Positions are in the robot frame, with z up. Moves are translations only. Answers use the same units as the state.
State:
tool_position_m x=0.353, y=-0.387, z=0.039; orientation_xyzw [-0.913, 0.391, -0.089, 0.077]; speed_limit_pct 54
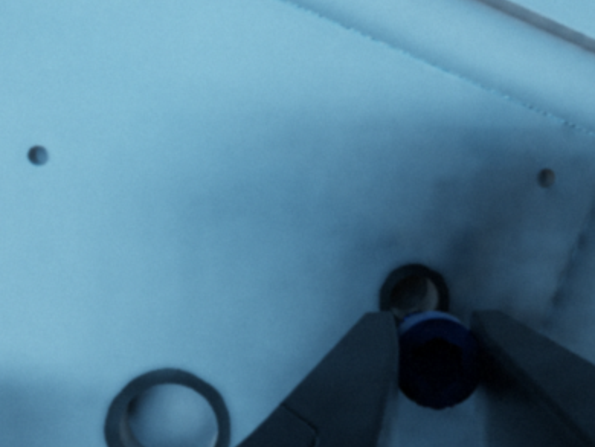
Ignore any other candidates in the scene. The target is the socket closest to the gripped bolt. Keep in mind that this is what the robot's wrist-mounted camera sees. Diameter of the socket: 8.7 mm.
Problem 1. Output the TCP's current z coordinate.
0.039 m
